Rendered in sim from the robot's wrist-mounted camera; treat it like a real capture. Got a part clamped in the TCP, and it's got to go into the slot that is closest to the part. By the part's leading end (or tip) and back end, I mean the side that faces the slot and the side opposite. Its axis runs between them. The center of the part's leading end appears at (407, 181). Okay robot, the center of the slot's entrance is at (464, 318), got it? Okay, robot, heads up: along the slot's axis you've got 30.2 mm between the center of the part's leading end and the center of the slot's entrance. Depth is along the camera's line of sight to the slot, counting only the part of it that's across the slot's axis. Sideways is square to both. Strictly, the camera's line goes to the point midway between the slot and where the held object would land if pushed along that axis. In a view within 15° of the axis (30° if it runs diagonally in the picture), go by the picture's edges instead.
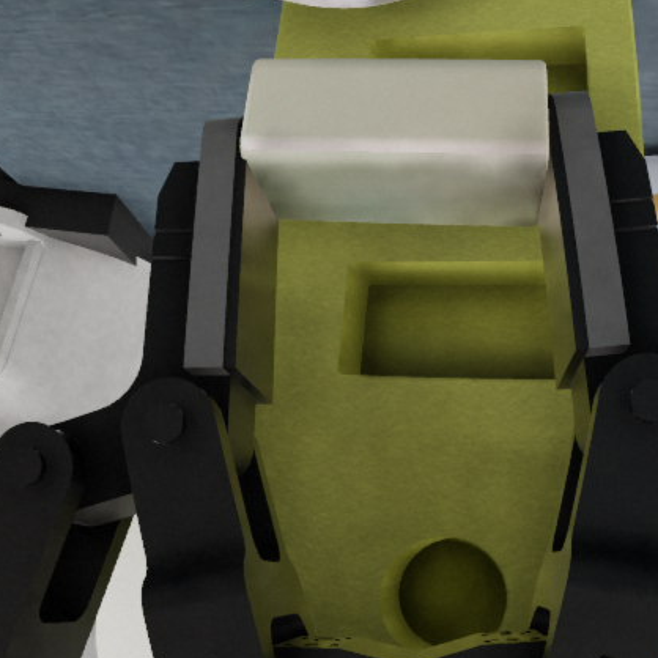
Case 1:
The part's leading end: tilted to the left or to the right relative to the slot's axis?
left

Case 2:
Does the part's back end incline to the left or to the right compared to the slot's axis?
right

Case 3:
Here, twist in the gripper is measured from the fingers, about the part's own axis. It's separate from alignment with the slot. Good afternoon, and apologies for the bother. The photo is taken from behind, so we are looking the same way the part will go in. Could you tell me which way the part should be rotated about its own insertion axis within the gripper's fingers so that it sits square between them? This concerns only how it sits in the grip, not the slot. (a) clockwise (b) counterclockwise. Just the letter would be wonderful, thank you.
b

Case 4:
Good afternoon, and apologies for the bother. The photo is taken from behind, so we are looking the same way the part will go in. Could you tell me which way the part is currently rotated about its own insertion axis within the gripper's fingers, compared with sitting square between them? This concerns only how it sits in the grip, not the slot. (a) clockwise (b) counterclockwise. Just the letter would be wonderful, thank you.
a

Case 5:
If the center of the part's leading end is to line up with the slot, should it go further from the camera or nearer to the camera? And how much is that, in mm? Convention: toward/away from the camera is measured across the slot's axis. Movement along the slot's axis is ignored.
nearer, 15.1 mm

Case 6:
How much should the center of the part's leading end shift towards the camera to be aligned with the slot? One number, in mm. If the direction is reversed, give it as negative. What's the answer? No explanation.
15.1

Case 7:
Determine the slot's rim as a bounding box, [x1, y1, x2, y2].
[336, 259, 592, 379]

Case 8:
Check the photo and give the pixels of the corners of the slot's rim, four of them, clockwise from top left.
(348, 262), (592, 259), (591, 379), (336, 374)

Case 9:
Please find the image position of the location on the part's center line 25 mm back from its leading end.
(394, 102)

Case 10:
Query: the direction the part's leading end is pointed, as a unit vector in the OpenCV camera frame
[0.16, 0.47, 0.87]

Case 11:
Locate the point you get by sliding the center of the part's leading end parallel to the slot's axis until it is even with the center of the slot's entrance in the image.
(441, 244)

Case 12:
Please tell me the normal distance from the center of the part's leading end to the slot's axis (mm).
15.4 mm
